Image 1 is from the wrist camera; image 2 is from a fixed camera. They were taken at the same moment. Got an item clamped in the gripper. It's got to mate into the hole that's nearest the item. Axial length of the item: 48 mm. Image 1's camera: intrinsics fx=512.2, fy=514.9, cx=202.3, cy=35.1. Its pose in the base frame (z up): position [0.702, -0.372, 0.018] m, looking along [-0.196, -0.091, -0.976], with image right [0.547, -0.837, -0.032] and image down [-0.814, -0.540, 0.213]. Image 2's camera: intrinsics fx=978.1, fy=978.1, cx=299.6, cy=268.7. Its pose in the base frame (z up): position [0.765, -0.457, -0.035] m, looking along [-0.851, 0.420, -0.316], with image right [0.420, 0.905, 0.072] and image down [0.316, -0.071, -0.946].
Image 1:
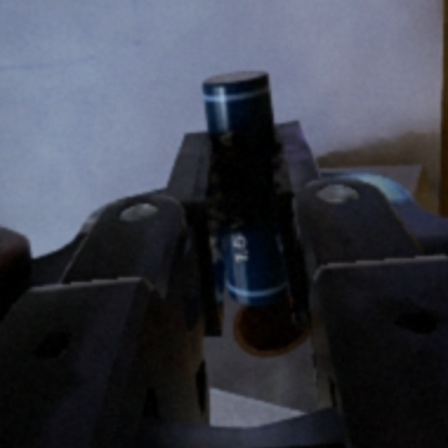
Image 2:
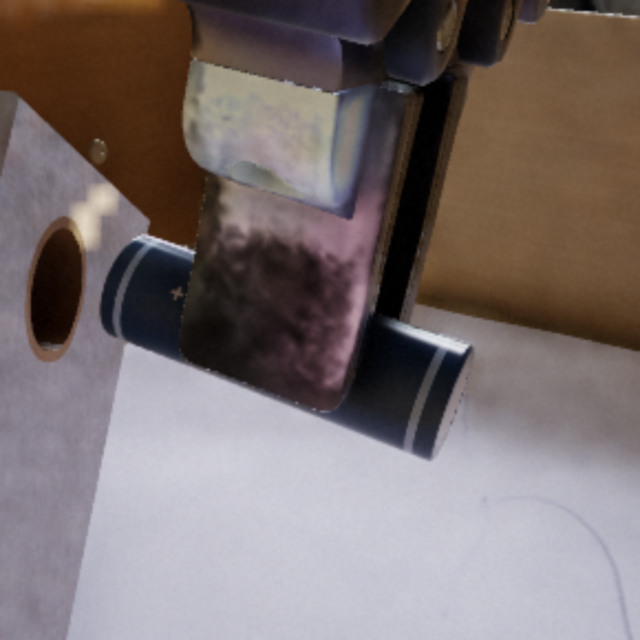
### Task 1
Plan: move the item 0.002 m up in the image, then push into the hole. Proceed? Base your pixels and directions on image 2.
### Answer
No. That move goes the wrong way. Swing the item's rear end 11 degrees up in the image and 9 degrees away from the camera, pivoting on its leading end. Shift the item 0.002 m down in the image. Then push it straight in.
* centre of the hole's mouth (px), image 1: (274, 317)
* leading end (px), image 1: (260, 291)
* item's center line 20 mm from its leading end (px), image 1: (248, 203)
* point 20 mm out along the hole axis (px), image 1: (244, 243)
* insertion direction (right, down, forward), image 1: [0.35, 0.92, 0.19]
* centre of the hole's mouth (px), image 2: (57, 291)
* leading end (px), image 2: (122, 283)
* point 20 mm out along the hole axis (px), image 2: (196, 310)
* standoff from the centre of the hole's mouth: 0.009 m
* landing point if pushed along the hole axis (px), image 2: (58, 274)
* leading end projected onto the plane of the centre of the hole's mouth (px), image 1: (273, 325)
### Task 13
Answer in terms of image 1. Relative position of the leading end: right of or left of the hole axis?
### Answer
left
